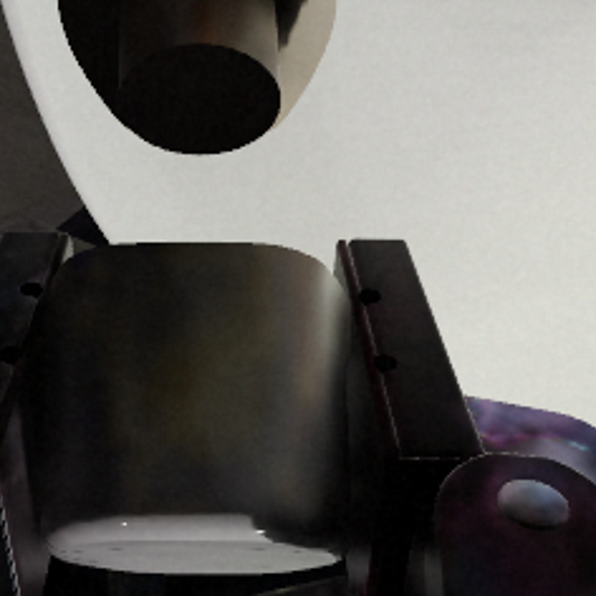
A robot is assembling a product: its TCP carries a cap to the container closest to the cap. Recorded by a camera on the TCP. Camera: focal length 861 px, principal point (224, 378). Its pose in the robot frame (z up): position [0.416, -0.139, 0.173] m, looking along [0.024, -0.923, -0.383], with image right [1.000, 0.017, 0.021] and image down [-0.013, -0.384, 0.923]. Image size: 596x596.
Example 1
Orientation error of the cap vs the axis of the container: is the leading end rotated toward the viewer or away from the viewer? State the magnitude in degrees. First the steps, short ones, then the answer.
Leading end at (201, 334)
20 mm back along its center line: (200, 527)
If it were straight, that would be at (203, 523)
The difference has a component of 5.4 px away from the viewer
At about 2.34 px/mm, that's 5.4 / 2.34 = 2.3 mm
Its tail end leans asin(2.3 / 20) = 7° that way, so its leading end points toward the viewer
Answer: toward, 7 deg
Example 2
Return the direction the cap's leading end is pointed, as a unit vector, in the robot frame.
[0.02, 0.11, -0.99]
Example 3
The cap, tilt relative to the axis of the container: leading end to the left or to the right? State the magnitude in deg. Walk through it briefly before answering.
Leading end at (201, 334)
20 mm back along its center line: (200, 527)
If it were straight, that would be at (203, 523)
The difference has a component of 3.7 px to the left
At about 10.32 px/mm, that's 3.7 / 10.32 = 0.4 mm
Its tail end leans asin(0.4 / 20) = 1° that way, so its leading end points to the right
Answer: right, 1 deg
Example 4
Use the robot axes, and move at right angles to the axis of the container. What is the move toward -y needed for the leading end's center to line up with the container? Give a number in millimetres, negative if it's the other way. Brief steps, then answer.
Move to the right ≈ 0.3 mm, along [1.00, 0.00, 0.00]
Move away from the viewer ≈ -5.0 mm, along [0.00, -1.00, 0.00]
y: 0.3 × 0.0 + -5.0 × -1.0 = 5.0 mm
Answer: -5.0
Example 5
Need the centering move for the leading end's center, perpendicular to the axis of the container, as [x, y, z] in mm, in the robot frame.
[0.3, 5.0, 0.0]
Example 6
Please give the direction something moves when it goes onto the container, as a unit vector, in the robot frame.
[0.00, 0.00, -1.00]
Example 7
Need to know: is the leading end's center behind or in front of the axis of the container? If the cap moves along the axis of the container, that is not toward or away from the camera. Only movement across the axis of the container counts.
behind
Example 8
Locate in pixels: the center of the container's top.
(201, 104)
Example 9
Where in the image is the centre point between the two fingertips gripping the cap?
(201, 317)
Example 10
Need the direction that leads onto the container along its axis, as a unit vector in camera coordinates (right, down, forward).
[-0.02, -0.92, 0.38]
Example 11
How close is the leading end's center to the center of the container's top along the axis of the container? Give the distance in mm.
25.7 mm
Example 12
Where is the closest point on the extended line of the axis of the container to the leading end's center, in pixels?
(204, 312)
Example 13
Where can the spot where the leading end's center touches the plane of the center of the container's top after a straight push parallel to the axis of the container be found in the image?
(198, 133)
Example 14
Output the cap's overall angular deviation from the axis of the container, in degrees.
7 deg
